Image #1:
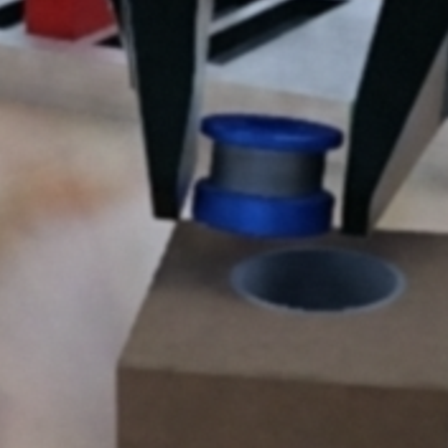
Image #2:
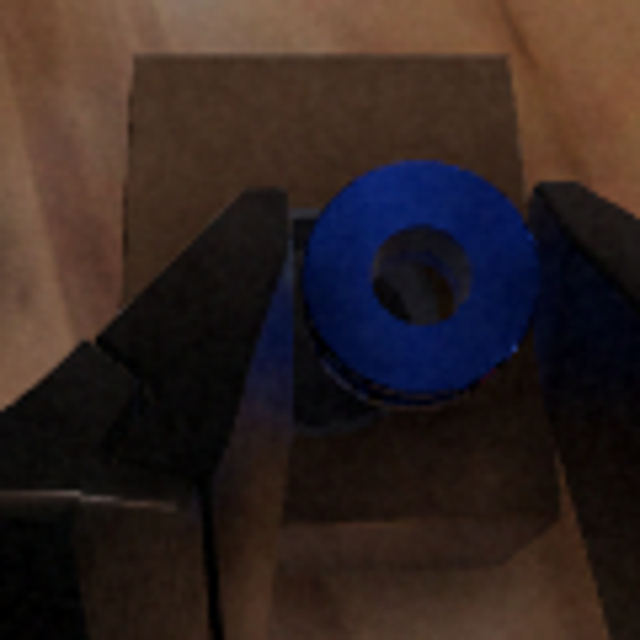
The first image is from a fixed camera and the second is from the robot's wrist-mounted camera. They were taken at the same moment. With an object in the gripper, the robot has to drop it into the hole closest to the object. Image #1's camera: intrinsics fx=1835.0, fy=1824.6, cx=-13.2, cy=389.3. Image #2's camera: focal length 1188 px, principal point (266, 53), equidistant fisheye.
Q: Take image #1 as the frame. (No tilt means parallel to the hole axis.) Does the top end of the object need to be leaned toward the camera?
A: Yes

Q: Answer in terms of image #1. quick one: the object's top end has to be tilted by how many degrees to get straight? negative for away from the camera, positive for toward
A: +10°

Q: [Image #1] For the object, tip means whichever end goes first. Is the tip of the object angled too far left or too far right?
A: Too far left

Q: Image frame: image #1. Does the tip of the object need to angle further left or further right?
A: Further right

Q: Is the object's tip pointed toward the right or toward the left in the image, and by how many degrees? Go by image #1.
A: Toward the left, 5°

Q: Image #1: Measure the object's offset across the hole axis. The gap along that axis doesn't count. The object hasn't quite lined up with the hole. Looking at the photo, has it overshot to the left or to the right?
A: It has overshot to the left.

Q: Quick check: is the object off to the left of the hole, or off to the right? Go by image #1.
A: It's off to the left.

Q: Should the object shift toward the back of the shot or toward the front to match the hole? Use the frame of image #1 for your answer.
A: Toward the front
